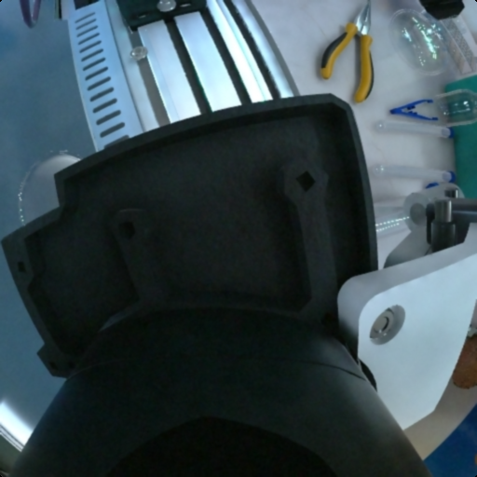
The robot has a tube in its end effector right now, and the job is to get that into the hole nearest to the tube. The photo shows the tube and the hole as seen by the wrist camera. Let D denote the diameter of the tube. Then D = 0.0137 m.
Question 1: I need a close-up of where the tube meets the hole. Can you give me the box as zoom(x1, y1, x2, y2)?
zoom(360, 170, 460, 270)
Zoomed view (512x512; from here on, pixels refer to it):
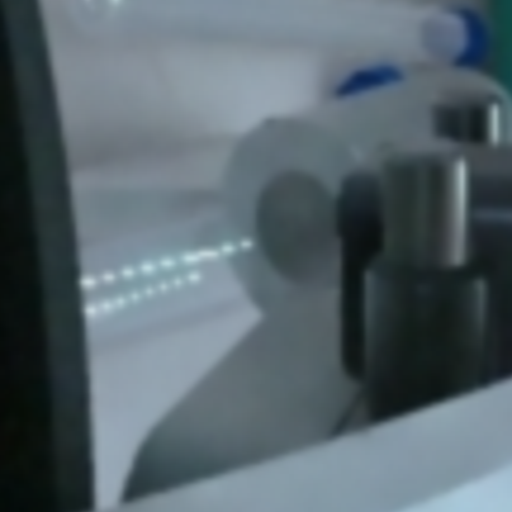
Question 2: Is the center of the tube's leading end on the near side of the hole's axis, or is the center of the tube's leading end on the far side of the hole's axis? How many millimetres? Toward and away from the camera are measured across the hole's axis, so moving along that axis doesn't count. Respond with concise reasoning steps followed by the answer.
Leading end at (223, 258), hole at (299, 228)
Gap along the axis ≈ 19.8 mm
Pushed straight in, it lands at (304, 226)
Its miss has a component of 6.1 px to the near side
Scale that way ≈ 5.49 px/mm
Offset = 6.1 / 5.49 = 1.1 mm
Final answer: Near side, 1.1 mm
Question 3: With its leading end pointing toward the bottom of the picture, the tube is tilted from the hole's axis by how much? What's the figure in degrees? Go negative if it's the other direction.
4
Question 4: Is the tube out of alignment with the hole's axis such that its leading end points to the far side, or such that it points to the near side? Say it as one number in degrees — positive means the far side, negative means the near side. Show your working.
Leading end at (223, 258)
10 mm back along its center line: (163, 276)
If it were straight, that would be at (175, 277)
The difference has a component of 12.5 px to the far side
At about 5.71 px/mm, that's 12.5 / 5.71 = 2.2 mm
Its tail end leans asin(2.2 / 10) = 13° that way, so its leading end points to the near side
Final answer: -13
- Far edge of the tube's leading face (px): (195, 270)
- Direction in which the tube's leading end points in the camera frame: [0.97, -0.23, -0.07]
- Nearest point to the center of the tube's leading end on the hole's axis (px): (217, 261)
